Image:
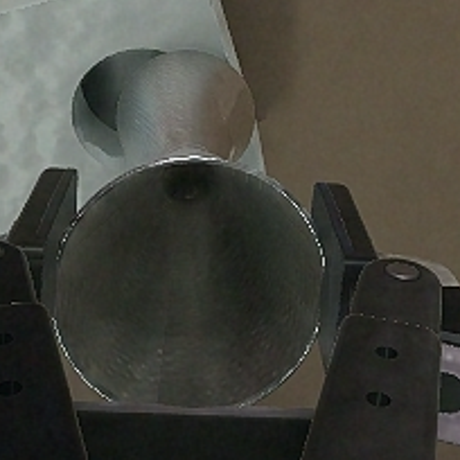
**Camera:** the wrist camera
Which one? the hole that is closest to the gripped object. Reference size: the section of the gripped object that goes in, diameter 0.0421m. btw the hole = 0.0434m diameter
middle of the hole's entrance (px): (142, 113)
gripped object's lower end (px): (186, 117)
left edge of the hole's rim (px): (71, 111)
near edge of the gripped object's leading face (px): (189, 49)
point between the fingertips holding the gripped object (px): (194, 222)
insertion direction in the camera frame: [-0.11, -0.33, 0.94]
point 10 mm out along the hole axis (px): (141, 128)
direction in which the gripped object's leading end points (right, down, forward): [-0.11, -0.13, 0.98]
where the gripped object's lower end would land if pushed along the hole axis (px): (186, 110)
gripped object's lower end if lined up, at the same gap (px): (142, 120)
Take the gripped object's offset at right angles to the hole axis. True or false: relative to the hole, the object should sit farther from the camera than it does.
True
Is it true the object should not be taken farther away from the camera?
No
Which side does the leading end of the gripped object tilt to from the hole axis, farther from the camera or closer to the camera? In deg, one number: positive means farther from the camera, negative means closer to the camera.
+12
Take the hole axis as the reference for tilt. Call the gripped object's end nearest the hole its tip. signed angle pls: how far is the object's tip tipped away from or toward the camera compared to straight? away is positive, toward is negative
+12°
